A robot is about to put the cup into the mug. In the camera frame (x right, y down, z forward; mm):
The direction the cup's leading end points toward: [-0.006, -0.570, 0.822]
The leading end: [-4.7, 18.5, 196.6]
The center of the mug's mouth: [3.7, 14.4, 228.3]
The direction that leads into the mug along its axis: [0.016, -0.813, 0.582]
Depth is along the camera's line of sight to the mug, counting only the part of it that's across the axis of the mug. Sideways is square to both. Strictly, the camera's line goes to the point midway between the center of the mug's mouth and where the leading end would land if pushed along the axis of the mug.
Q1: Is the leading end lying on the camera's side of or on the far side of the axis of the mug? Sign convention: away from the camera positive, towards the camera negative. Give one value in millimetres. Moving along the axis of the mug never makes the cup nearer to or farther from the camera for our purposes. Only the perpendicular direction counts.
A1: -23

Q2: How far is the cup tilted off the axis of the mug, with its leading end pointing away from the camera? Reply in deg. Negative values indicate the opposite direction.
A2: 19.7

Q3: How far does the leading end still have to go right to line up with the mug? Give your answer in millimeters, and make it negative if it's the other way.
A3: 8

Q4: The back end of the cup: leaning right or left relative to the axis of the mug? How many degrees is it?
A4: 1.0° right
